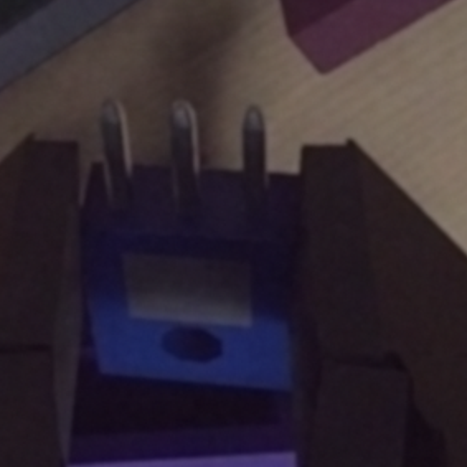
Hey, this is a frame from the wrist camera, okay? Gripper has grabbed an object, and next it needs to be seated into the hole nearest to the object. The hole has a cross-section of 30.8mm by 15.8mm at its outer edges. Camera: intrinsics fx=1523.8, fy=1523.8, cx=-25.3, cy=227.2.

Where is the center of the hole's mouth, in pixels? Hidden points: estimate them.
(158, 385)
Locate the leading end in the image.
(199, 349)
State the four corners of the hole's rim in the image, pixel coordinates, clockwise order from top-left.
(44, 350), (267, 335), (281, 423), (45, 438)
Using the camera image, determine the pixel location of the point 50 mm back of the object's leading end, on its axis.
(182, 96)
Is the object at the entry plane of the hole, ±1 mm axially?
Yes
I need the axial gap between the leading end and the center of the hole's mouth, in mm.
1.0 mm
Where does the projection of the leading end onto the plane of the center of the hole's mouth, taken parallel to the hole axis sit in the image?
(199, 353)
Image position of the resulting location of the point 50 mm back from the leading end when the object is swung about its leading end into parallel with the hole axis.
(188, 54)
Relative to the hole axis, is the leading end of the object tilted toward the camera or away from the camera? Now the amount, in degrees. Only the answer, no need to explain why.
Away, 8.2 degrees
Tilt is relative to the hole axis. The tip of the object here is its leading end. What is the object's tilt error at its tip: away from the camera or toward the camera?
The tip is off by 8.2° away from the camera.
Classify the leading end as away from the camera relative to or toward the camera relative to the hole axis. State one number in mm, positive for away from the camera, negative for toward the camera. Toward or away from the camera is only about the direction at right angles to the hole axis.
5.4
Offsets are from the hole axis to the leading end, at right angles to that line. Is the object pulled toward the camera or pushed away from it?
pushed
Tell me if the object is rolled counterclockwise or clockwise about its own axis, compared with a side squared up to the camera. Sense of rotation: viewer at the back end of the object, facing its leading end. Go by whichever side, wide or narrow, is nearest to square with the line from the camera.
Clockwise
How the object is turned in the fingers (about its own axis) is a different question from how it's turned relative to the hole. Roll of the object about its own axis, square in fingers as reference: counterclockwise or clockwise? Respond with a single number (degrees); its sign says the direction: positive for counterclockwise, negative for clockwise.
-6.0
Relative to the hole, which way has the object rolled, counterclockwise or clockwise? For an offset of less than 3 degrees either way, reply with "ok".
Clockwise
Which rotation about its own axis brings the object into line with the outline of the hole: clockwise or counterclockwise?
Counterclockwise
